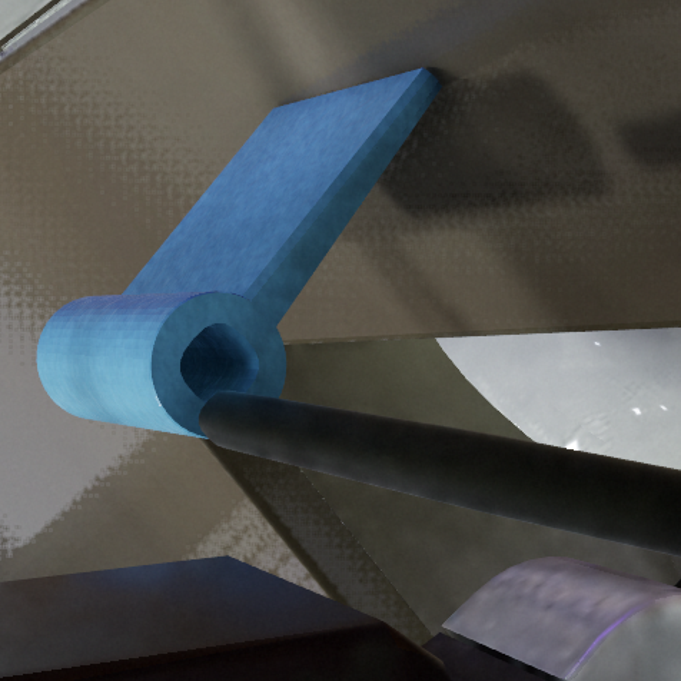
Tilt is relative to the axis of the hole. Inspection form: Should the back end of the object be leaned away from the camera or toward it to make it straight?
The back end should be leaned 3° away from the camera.

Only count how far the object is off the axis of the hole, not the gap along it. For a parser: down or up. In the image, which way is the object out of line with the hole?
down

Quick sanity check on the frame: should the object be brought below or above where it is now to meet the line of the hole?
Above

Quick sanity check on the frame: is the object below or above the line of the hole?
Below

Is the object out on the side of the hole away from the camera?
No
